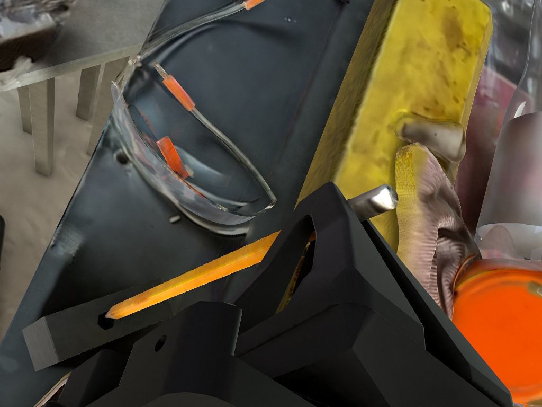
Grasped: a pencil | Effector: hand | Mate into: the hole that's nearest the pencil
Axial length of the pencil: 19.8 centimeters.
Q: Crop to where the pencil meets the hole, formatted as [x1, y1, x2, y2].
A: [50, 260, 150, 360]
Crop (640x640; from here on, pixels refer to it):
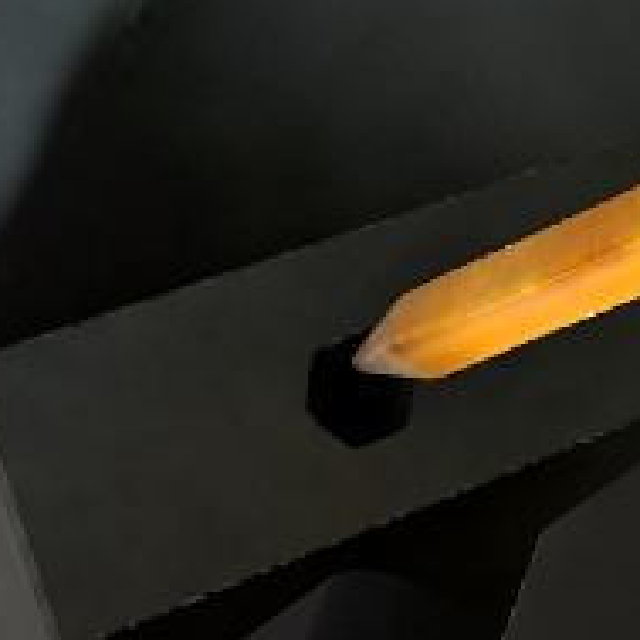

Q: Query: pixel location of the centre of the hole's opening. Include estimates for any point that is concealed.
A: (361, 387)

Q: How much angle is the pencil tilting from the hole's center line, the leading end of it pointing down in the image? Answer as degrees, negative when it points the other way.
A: -1

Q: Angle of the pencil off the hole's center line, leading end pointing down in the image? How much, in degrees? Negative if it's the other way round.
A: -1

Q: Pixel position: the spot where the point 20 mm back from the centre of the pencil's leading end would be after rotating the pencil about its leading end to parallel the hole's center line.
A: (454, 315)

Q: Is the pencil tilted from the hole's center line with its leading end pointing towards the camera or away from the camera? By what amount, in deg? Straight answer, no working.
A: 1 degree away

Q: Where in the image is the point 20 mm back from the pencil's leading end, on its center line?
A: (454, 322)

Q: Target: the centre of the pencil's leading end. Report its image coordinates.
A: (355, 364)

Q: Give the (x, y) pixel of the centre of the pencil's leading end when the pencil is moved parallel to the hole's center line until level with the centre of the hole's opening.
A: (347, 368)

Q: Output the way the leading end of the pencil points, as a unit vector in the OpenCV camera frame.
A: [-0.62, 0.32, 0.71]

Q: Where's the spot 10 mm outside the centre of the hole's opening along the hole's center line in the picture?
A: (409, 364)

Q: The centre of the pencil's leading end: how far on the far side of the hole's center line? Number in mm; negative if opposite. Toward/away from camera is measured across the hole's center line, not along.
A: -0.4

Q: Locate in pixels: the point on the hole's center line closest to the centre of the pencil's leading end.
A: (369, 383)

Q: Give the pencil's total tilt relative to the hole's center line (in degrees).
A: 2
